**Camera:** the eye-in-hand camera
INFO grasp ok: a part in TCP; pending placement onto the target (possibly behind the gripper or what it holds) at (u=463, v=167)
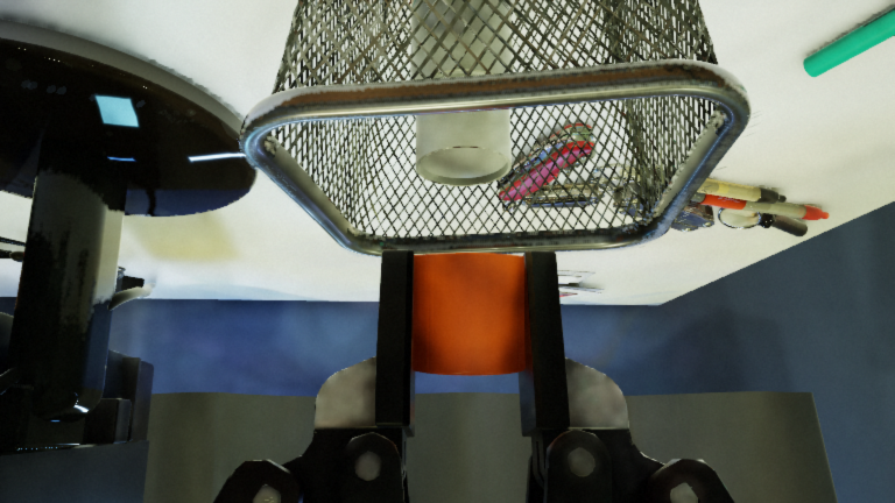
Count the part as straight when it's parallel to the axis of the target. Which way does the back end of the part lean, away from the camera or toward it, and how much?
Away from the camera, 12 degrees.
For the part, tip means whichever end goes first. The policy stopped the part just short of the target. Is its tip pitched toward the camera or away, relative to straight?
Its tip is pitched toward the camera.
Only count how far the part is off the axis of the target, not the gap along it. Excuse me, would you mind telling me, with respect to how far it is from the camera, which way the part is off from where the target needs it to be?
Too near the camera
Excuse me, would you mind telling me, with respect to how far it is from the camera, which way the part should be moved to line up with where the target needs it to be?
Farther from the camera
